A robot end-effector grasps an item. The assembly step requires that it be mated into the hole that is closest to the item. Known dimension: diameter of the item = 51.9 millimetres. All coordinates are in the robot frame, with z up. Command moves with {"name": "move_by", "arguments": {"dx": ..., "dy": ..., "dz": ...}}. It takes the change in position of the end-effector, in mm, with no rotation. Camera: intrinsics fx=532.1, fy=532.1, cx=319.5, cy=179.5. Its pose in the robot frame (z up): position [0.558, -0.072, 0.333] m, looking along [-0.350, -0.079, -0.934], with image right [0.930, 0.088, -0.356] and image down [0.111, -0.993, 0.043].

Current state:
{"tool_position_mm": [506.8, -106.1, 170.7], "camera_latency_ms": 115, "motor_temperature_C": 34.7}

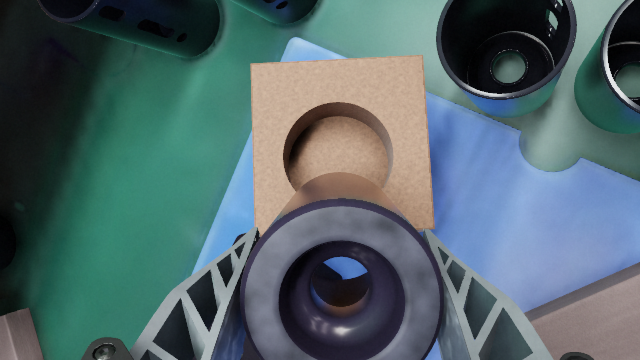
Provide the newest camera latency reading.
115 ms
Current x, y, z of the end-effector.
[506.8, -106.1, 170.7]
